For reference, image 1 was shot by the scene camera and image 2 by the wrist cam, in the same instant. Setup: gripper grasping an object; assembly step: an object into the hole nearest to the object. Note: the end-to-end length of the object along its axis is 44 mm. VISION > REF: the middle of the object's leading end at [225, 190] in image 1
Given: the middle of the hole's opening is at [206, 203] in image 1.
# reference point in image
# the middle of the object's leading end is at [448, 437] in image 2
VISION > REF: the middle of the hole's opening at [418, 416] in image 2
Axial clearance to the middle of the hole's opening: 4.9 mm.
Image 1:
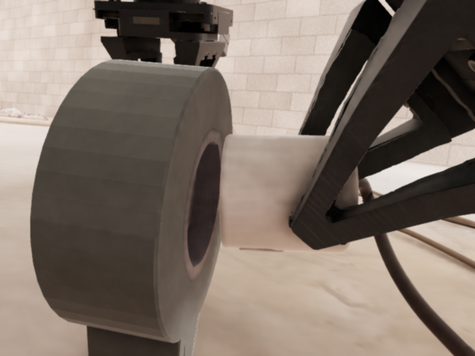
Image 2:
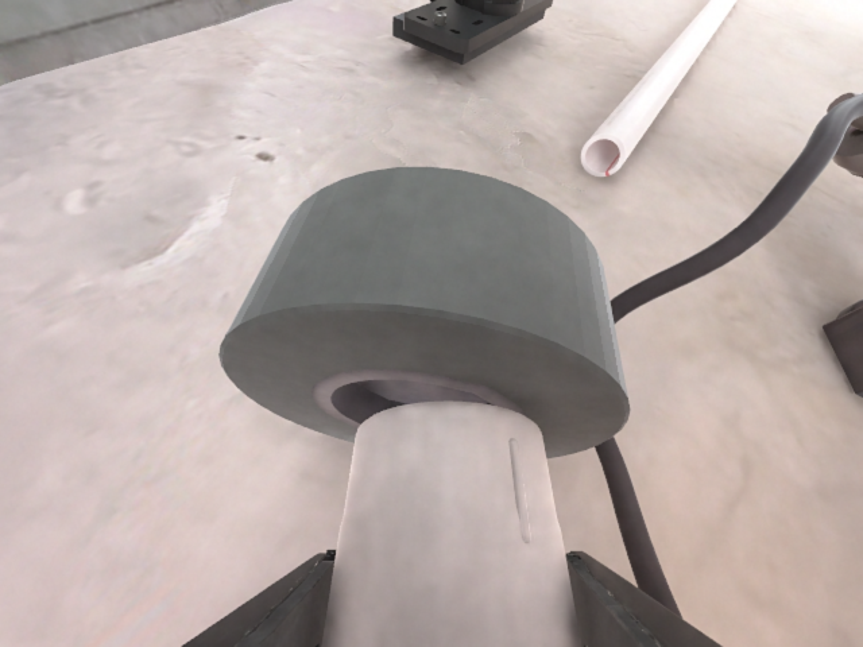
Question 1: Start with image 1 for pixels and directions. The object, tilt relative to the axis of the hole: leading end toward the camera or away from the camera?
toward
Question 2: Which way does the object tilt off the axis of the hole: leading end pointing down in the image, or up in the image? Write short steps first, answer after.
Leading end at [225, 190]
30 mm back along its center line: [307, 193]
If it were straight, that would be at [307, 201]
The difference has a component of 8.6 px up in the image
At about 2.77 px/mm, that's 8.6 / 2.77 = 3.1 mm
Its back end leans asin(3.1 / 30) = 6° that way, so its leading end points down in the image
Final answer: down
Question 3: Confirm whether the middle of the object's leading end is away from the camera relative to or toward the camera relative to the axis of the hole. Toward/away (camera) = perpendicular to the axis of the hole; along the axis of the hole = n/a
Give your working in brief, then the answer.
Image 1: leading end at [225, 190], hole at [206, 203]
Image 2: leading end at [448, 437], hole at [418, 416]
Let g be the gap along the axis, d the offset away from image 1's camera, and s the offset downward in image 1
s ≈ -5.3 mm
In image 1 it looks 6.2 mm out along the axis: 0.98 g + 0.22 d = 6.2
In image 2 it looks 7.4 mm across the axis (right is positive): 0.98 d - 0.21 s = 7.4
Solving: g = 4.9 mm, d = 6.4 mm
Final answer: away
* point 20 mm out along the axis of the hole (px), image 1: [262, 210]
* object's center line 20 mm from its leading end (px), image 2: [449, 539]
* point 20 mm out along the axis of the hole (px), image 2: [404, 507]
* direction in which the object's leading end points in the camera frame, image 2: [0.02, -0.80, 0.61]
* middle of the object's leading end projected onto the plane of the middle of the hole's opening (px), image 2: [450, 416]
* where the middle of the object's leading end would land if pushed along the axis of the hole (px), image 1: [212, 189]
